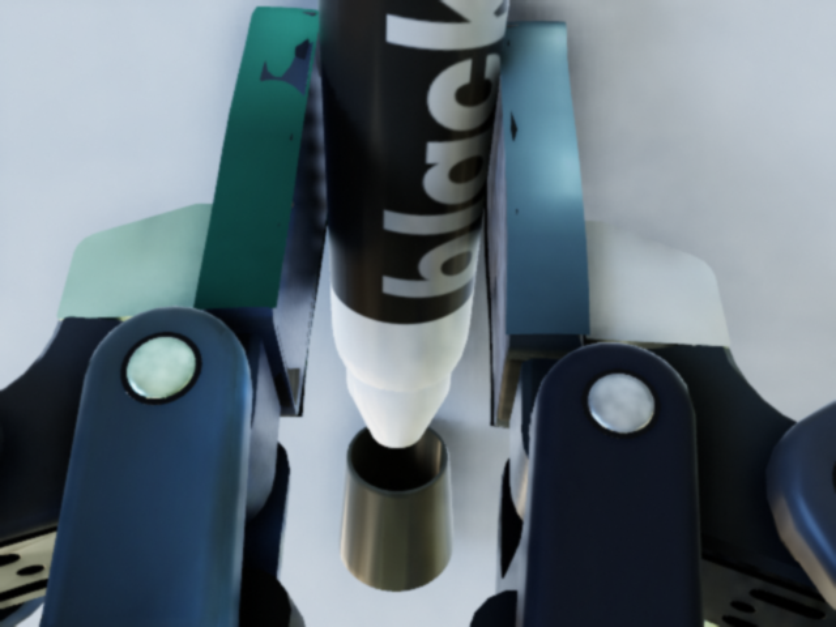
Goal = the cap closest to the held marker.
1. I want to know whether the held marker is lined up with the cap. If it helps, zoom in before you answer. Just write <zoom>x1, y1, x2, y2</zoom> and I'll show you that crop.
<zoom>130, 160, 570, 600</zoom>
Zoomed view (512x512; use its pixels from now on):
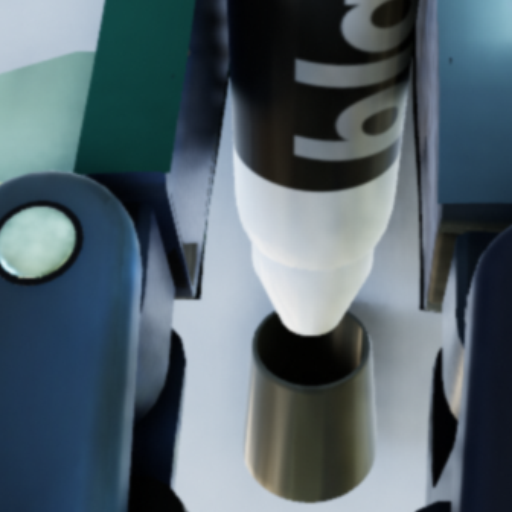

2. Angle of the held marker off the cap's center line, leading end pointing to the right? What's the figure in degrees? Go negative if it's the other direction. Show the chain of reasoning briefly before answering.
Leading end at [310, 311]
30 mm back along its center line: [317, 125]
If it were straight, that would be at [312, 116]
The difference has a component of 4.6 px to the right
At about 9.37 px/mm, that's 4.6 / 9.37 = 0.5 mm
Its back end leans asin(0.5 / 30) = 1° that way, so its leading end points to the left
Final answer: -1

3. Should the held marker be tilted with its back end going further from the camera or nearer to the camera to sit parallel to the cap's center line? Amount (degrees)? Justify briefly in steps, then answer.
Leading end at [310, 311]
30 mm back along its center line: [317, 125]
If it were straight, that would be at [312, 116]
The difference has a component of 8.2 px nearer to the camera
At about 5.36 px/mm, that's 8.2 / 5.36 = 1.5 mm
Its back end leans asin(1.5 / 30) = 3° that way, so its leading end points further from the camera
Final answer: 3° further

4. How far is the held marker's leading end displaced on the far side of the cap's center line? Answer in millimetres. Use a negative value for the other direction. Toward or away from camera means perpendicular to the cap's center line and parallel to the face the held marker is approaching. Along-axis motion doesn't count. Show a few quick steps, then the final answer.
Leading end at [310, 311], cap at [311, 343]
Gap along the axis ≈ 8.5 mm
Pushed straight in, it lands at [310, 355]
Its miss has a component of 12.6 px nearer to the camera
Scale that way ≈ 5.7 px/mm
Offset = 12.6 / 5.7 = 2.2 mm
Final answer: -2.2
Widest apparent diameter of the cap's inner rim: 109 px
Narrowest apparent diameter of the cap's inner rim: 82 px
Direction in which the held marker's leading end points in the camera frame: [-0.04, 0.75, 0.66]
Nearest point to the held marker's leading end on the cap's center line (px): [311, 298]
